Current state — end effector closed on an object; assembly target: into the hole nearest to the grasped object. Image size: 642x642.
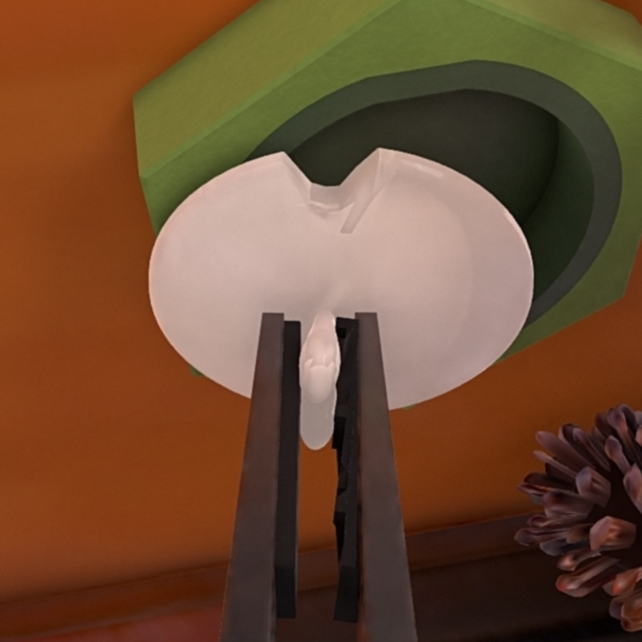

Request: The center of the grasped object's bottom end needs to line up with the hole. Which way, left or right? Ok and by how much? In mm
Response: right, 17.5 mm
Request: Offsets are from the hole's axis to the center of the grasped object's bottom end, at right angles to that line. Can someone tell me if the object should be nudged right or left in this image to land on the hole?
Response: It should be nudged right.
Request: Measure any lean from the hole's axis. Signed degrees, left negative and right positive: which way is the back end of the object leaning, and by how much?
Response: -11°
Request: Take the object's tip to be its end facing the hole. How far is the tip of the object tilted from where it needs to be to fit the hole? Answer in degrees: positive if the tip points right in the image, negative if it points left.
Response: +11°
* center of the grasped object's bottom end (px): [338, 292]
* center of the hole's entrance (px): [414, 246]
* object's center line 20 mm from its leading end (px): [338, 372]
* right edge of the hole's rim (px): [594, 186]
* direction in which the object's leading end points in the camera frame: [0.04, -0.75, 0.66]
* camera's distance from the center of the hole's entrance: 18.7 cm
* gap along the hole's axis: 9.2 mm
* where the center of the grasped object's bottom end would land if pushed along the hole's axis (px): [329, 260]
